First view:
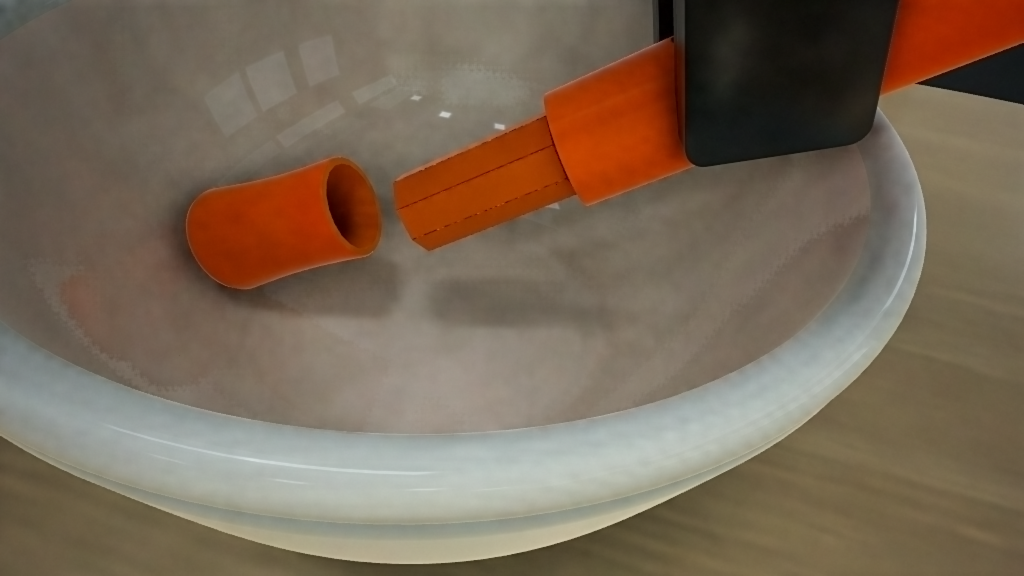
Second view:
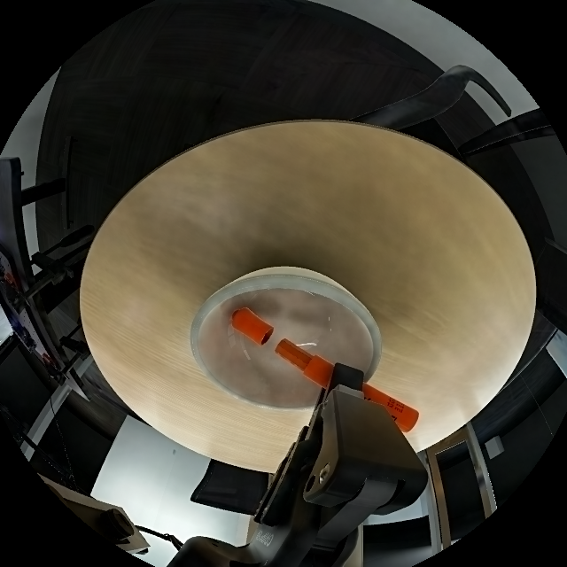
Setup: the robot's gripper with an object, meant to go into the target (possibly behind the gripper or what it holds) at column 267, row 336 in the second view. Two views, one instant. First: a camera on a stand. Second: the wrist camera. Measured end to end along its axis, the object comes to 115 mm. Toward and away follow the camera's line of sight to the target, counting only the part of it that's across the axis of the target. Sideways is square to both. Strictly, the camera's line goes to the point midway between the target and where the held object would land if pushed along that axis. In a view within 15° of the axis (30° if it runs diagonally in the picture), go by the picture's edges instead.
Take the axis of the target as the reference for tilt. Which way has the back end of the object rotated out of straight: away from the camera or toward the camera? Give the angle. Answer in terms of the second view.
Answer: Toward the camera, 7°
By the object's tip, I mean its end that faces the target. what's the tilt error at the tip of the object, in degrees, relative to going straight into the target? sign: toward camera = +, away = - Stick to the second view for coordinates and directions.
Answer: -7°
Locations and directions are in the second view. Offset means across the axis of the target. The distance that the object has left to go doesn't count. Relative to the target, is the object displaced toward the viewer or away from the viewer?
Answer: Away from the viewer
